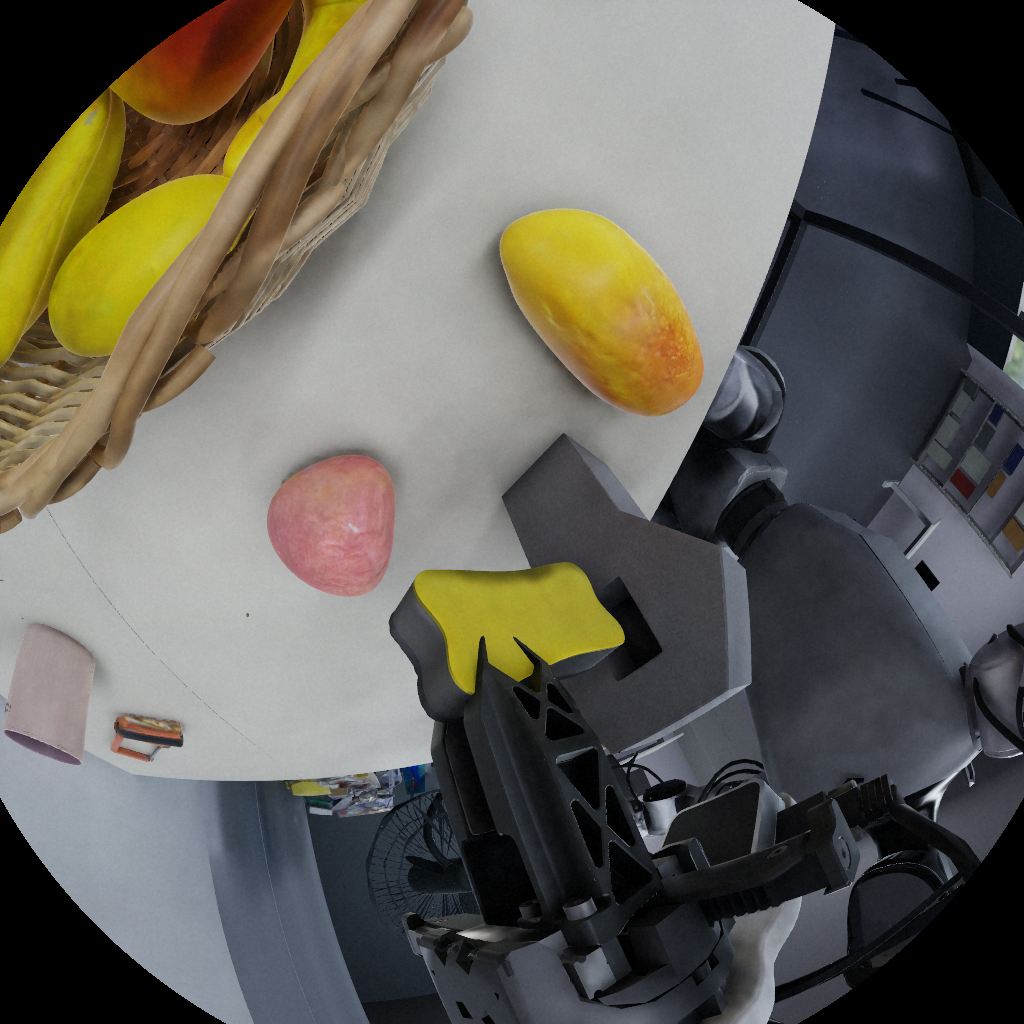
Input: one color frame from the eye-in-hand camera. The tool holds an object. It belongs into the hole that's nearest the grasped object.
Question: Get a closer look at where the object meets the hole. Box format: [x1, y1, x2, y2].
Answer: [350, 410, 700, 760]
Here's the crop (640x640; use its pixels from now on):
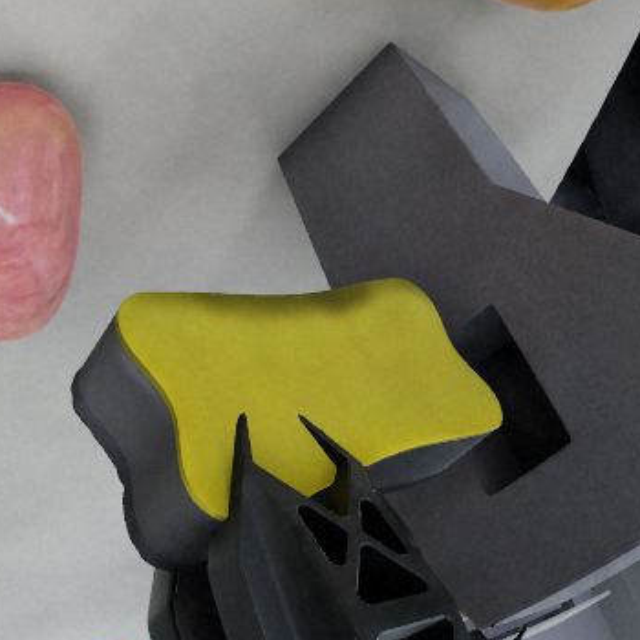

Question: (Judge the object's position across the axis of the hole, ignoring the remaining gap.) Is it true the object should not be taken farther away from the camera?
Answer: Yes

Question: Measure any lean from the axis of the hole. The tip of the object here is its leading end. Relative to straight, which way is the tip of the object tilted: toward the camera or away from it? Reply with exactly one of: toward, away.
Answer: away

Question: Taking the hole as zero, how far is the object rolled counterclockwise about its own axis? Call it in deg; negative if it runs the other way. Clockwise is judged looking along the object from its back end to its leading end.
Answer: 1

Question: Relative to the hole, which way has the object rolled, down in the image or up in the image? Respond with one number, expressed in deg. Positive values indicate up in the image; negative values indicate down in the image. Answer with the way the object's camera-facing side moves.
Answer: 1

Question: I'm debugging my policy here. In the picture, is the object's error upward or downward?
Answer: Upward

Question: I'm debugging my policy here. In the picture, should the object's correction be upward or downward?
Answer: Downward

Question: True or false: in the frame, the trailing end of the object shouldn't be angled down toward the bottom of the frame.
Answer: True

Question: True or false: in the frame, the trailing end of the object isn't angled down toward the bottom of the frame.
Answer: False

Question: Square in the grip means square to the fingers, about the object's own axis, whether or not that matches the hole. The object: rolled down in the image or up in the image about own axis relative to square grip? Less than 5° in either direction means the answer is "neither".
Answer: neither

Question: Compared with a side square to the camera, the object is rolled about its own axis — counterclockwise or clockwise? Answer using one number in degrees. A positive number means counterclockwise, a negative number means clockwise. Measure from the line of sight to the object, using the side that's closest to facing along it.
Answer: 24
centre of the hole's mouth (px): (490,398)
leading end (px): (430,375)
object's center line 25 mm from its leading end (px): (347,395)
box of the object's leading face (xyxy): [363, 285, 506, 462]
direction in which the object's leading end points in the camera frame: [0.70, 0.05, 0.71]
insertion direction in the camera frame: [0.69, 0.31, 0.65]
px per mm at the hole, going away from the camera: 4.0
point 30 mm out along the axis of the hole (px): (409,383)
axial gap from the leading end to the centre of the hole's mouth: 18.1 mm
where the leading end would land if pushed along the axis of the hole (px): (476,384)
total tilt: 15°
